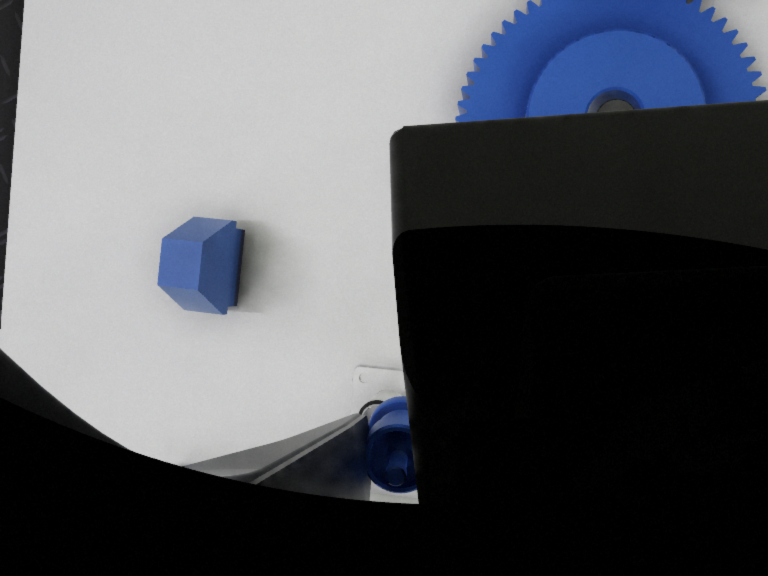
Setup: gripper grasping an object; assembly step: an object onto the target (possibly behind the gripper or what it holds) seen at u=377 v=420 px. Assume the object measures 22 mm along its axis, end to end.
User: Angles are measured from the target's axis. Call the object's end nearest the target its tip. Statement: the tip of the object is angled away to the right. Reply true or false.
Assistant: false

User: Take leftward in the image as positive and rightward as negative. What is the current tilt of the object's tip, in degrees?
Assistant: 3.8°

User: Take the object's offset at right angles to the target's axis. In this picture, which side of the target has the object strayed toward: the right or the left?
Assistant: It has strayed toward the right.

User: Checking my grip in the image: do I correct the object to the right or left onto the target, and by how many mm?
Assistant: Left, 5.8 mm

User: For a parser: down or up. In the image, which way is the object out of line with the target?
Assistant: down

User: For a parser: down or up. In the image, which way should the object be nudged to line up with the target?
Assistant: up

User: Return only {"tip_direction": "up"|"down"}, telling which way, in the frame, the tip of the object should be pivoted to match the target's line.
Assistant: {"tip_direction": "down"}

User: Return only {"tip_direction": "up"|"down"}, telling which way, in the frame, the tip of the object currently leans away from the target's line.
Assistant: {"tip_direction": "up"}

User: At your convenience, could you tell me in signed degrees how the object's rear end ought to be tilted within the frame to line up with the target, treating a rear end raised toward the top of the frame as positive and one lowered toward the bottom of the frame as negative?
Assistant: +9.1°
